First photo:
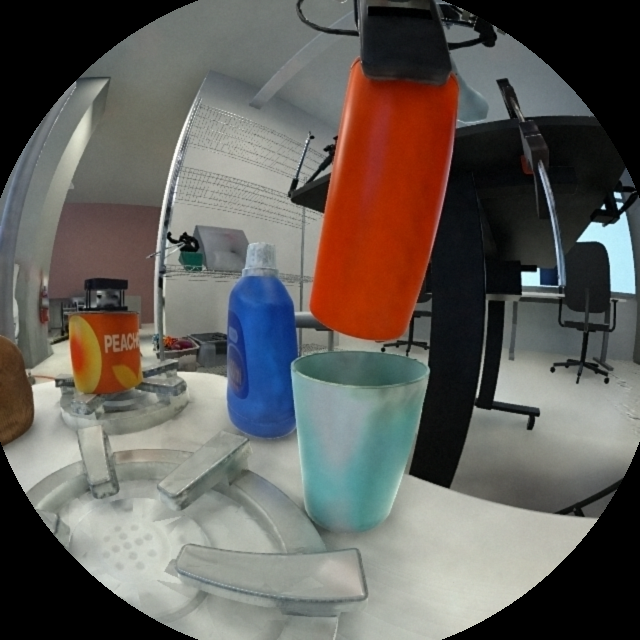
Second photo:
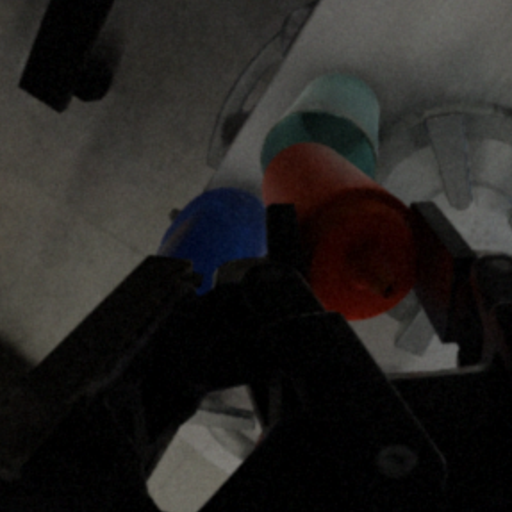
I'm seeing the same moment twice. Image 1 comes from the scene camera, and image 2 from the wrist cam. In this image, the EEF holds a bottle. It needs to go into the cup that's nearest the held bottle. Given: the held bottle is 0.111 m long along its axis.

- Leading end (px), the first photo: (358, 315)
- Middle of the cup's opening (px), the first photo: (360, 363)
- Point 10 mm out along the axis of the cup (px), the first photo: (362, 334)
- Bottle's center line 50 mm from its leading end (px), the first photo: (391, 166)
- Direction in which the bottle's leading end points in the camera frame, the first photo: [-0.17, 0.89, 0.43]
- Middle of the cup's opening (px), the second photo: (318, 165)
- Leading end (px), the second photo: (307, 186)
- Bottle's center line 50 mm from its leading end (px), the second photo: (332, 221)
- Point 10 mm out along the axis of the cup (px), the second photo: (314, 176)
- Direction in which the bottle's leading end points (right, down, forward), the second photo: [-0.06, -0.19, 0.98]
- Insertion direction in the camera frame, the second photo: [0.26, -0.42, 0.87]
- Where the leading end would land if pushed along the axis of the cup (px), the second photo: (314, 168)
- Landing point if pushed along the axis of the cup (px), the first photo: (356, 362)
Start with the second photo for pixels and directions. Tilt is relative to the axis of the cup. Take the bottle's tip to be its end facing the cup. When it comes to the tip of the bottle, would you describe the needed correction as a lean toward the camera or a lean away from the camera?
Toward
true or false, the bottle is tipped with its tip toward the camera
false
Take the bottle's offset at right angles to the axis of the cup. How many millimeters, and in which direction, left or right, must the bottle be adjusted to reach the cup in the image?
1 mm, right
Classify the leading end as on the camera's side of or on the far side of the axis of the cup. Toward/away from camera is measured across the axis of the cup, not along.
Far side
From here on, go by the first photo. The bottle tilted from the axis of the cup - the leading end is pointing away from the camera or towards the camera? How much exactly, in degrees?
Away, 20°
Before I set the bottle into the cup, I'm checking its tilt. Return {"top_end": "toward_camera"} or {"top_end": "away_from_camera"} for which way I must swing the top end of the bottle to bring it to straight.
{"top_end": "away_from_camera"}
